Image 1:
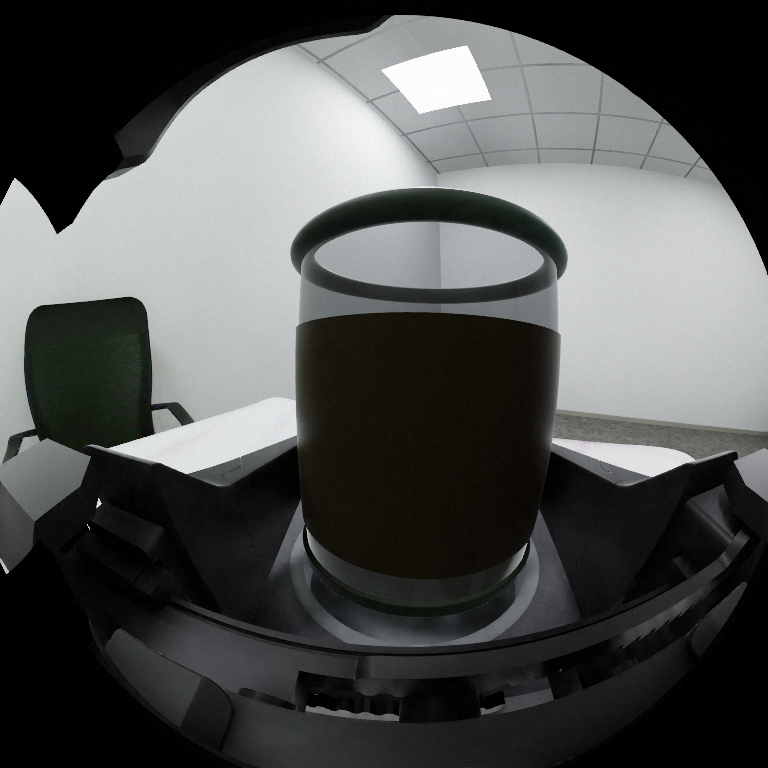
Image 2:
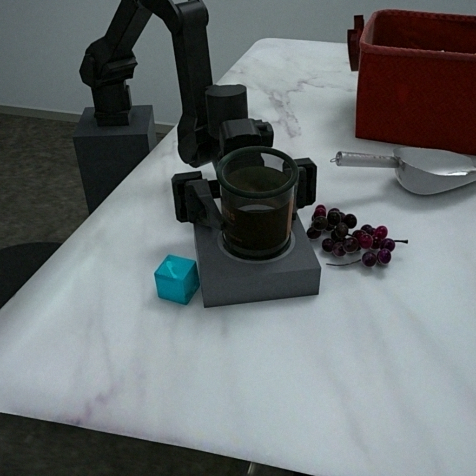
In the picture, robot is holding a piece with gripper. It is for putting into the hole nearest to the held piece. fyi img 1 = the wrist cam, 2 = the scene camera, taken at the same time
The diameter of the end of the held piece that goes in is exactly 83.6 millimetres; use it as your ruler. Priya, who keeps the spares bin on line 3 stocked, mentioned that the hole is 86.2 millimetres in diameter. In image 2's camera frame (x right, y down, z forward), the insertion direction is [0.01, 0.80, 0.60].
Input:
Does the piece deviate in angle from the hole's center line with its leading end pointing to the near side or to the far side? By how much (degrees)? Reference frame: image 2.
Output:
8° to the far side

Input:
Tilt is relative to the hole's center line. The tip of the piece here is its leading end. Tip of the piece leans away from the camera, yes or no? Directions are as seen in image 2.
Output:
Yes

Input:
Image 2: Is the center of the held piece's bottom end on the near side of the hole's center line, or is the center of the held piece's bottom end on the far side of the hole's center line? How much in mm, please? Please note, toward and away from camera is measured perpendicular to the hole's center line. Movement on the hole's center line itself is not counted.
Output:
0.4 mm to the near side
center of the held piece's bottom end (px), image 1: (416, 536)
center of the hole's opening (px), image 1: (416, 548)
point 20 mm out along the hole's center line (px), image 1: (419, 509)
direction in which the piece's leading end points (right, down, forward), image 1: [-0.03, 1.00, 0.07]
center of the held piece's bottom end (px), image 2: (256, 234)
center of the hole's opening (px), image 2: (256, 238)
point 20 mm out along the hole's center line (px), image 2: (256, 225)
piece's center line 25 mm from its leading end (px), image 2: (256, 219)
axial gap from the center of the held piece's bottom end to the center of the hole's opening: 6.3 mm
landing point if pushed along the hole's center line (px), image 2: (256, 239)
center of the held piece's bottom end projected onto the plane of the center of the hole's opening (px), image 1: (416, 548)
